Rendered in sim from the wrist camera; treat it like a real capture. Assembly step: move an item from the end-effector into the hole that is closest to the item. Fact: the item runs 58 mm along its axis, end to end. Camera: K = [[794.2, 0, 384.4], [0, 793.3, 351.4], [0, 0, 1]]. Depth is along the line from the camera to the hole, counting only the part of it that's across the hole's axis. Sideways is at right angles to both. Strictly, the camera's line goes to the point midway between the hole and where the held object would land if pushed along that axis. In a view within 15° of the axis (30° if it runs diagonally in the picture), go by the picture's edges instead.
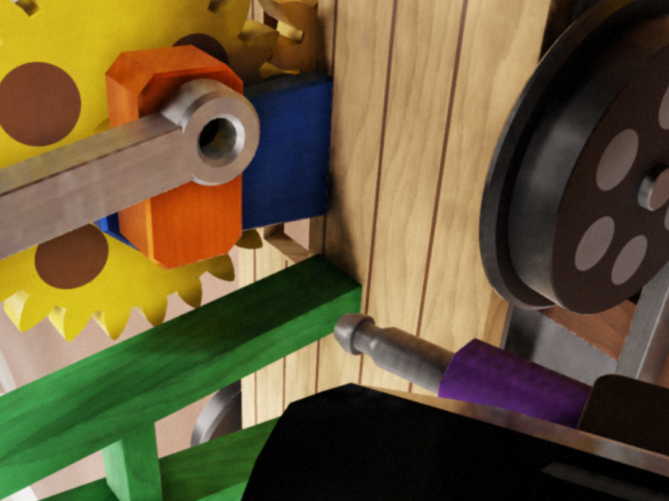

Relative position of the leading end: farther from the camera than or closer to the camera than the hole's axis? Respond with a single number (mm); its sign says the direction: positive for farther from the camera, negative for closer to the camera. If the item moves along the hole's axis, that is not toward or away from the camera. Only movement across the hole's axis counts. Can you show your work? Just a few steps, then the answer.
Leading end at x=342, y=326, hole at x=220, y=141
Gap along the axis ≈ 30.7 mm
Pushed straight in, it lands at x=226, y=237
Its miss has a component of 59.4 px farther from the camera
Scale that way ≈ 5.07 px/mm
Offset = 59.4 / 5.07 = 11.7 mm
=> 11.7
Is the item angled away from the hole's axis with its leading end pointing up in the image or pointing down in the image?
Down
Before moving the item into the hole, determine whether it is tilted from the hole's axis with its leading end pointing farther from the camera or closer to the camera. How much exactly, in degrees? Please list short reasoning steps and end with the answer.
If it were straight, the item would be seen about 52° from end-on
It's seen about 58° from end-on
Its tail end leans 58 - 52 = 6° farther from the camera, so its leading end points closer to the camera
=> Closer, 6 deg
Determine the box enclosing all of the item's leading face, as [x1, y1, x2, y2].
[330, 309, 353, 344]
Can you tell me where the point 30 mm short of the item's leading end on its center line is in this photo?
x=529, y=410
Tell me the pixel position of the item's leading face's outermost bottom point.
x=334, y=343
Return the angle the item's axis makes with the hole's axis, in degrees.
13 deg
